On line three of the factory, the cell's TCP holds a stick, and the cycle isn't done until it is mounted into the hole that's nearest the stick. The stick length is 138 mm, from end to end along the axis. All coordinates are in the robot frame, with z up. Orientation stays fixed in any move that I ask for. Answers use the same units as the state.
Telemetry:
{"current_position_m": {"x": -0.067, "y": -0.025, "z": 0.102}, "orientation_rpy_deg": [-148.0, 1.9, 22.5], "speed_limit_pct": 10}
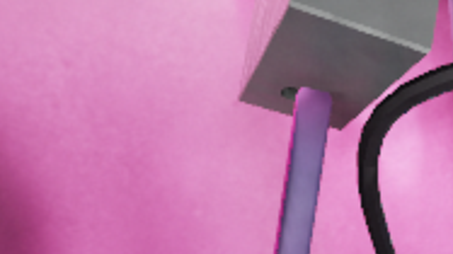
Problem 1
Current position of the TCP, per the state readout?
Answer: {"x": -0.067, "y": -0.025, "z": 0.102}

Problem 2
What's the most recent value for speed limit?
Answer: 10%
